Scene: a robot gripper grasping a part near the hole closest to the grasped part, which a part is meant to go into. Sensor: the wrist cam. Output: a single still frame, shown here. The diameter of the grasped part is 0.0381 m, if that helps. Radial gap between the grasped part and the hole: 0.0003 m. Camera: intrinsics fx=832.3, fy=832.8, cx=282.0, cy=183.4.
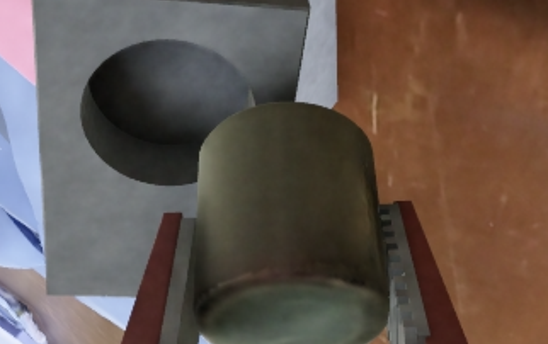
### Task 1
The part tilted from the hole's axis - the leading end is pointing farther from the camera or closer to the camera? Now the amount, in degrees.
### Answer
15° closer
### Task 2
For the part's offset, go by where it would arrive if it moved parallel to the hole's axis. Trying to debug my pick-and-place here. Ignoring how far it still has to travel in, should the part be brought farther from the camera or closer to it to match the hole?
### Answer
Closer
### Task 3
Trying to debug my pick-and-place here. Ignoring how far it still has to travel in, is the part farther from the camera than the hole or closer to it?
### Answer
Farther
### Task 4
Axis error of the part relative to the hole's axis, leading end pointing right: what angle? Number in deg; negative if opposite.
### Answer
4
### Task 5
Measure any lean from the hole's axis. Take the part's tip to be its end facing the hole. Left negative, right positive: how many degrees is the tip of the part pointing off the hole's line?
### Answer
4°
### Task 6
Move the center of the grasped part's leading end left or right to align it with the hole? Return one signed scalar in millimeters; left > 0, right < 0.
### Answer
25.2
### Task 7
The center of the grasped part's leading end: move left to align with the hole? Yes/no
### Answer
Yes
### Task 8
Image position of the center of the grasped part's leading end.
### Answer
(286, 157)
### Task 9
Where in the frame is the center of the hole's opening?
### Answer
(169, 117)
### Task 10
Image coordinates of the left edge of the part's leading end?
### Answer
(199, 158)
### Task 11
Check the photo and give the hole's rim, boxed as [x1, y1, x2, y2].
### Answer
[80, 39, 255, 185]
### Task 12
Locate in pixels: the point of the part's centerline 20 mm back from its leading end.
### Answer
(288, 232)
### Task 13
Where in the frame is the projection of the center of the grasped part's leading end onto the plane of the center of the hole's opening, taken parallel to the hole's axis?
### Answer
(282, 133)
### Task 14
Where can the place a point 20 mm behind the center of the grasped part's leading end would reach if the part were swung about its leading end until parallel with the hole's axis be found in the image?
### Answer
(295, 215)
